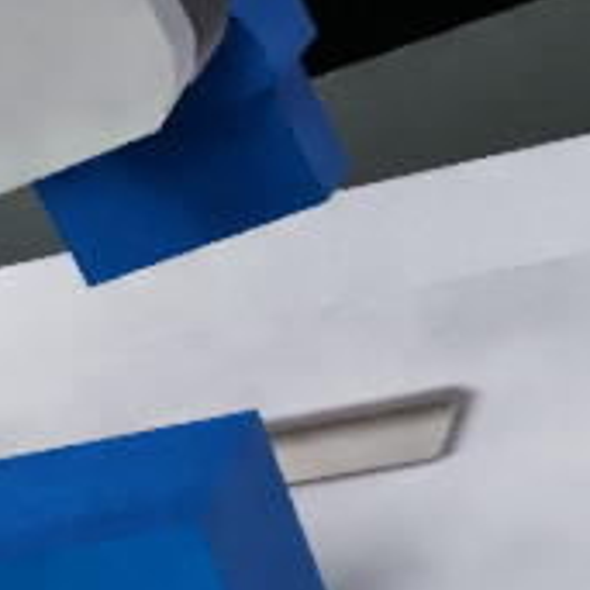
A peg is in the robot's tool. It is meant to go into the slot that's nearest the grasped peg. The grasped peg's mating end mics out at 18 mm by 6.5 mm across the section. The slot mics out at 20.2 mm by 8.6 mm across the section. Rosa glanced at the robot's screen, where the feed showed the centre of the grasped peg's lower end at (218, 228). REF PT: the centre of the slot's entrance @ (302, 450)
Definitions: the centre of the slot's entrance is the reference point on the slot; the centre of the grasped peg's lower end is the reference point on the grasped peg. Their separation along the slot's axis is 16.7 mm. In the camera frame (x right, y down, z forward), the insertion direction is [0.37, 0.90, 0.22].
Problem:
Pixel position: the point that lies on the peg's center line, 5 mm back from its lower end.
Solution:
(184, 161)

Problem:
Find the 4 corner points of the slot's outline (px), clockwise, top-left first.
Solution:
(180, 445), (459, 394), (437, 455), (147, 505)

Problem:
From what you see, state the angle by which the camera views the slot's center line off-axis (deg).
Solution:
67 deg

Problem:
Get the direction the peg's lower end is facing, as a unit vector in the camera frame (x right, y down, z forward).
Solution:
[0.47, 0.87, 0.15]

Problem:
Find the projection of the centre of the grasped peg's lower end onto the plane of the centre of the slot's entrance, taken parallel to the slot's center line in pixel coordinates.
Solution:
(301, 451)

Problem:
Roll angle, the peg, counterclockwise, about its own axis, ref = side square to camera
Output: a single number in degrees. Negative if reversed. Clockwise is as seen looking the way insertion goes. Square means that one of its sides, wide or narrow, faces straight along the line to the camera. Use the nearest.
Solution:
-23

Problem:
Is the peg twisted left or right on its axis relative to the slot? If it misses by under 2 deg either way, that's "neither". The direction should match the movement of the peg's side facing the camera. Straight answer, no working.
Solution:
neither

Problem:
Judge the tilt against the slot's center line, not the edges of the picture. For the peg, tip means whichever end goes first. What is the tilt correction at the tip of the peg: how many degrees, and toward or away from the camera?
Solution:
3° away from the camera

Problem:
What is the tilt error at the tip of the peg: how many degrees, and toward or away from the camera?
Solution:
3° toward the camera

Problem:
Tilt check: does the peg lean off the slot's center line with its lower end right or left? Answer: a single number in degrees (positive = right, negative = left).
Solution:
6

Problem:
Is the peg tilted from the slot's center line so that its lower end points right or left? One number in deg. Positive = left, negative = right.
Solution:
-6

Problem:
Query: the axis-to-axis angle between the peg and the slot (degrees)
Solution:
7 deg
